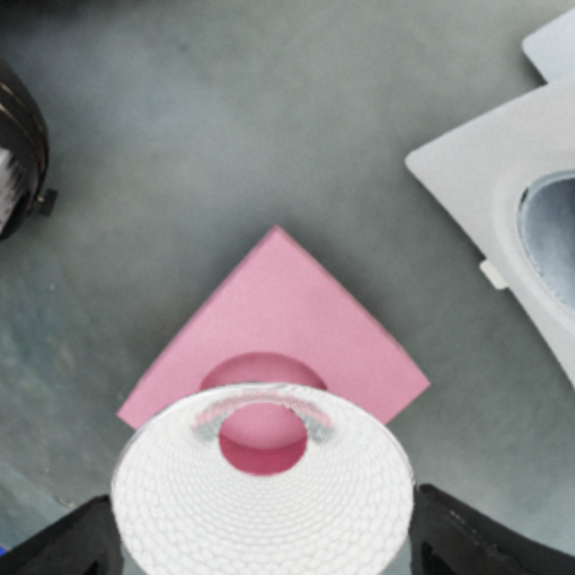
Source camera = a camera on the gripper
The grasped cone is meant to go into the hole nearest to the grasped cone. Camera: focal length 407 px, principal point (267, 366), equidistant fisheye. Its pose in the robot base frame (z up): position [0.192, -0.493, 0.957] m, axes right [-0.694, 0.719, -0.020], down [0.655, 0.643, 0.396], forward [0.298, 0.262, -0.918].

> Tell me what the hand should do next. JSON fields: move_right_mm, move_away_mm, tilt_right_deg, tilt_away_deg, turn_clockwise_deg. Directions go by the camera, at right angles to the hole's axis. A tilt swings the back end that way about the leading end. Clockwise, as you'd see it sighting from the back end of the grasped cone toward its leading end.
{"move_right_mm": -0.5, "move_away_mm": 6.7, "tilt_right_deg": -2, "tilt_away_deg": 4, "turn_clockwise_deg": 0}
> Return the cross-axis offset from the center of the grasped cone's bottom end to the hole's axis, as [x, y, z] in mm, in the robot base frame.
[5.4, 4.0, 0.0]
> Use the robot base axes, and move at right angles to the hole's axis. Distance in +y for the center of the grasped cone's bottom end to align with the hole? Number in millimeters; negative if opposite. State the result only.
4
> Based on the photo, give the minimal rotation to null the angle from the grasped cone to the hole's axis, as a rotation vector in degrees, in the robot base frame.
[-1, 4, 0]
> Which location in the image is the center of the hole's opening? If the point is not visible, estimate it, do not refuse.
(262, 418)
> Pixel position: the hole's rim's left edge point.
(192, 413)
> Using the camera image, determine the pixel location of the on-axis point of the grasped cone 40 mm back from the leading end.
(263, 526)
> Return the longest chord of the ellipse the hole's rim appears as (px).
141 px
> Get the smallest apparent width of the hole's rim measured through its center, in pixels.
122 px
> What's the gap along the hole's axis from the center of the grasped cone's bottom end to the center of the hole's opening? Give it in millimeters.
25 mm
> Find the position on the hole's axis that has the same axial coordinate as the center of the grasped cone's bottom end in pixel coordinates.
(260, 457)
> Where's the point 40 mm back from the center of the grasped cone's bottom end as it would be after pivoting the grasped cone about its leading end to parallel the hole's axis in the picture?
(257, 533)
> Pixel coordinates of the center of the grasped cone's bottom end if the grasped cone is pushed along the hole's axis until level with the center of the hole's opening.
(265, 402)
